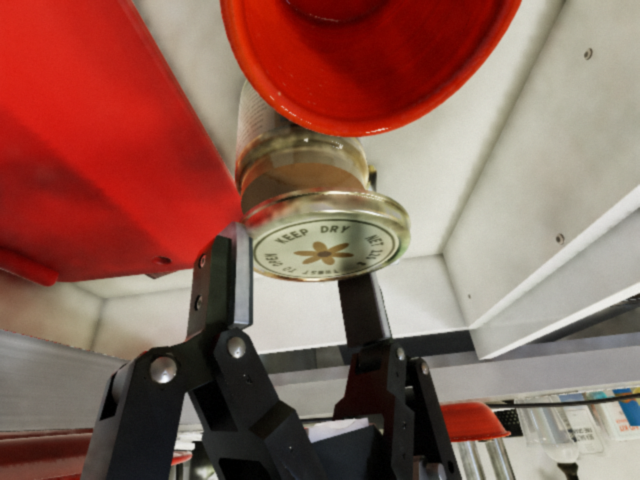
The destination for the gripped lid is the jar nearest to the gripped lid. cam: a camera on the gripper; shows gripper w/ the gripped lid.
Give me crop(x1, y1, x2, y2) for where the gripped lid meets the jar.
crop(160, 0, 530, 370)
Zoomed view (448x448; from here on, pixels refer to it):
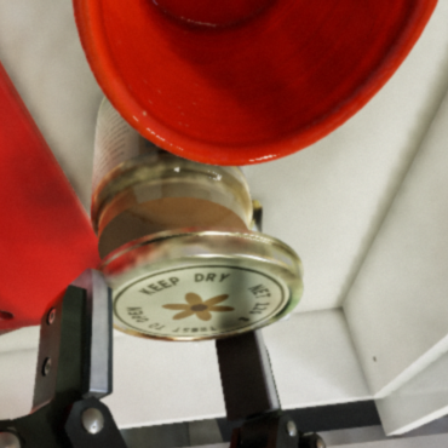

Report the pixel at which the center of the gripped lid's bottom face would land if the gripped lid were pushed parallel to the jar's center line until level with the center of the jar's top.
(190,221)

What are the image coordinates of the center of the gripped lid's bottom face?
(197,286)

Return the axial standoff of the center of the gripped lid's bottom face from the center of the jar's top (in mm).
31.0 mm

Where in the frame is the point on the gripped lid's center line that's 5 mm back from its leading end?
(198,299)

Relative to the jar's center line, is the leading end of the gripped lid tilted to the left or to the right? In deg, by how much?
Right, 1.3°

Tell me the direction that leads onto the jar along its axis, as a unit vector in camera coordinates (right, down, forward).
[-0.09, -0.86, 0.51]

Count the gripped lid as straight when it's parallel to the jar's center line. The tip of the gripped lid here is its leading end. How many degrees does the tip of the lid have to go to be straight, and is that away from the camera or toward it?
4.4°, away from the camera

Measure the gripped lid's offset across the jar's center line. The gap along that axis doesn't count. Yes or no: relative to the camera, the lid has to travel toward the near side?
No

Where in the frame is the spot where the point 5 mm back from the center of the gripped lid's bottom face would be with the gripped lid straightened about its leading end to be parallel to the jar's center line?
(198,299)

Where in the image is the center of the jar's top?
(175,251)
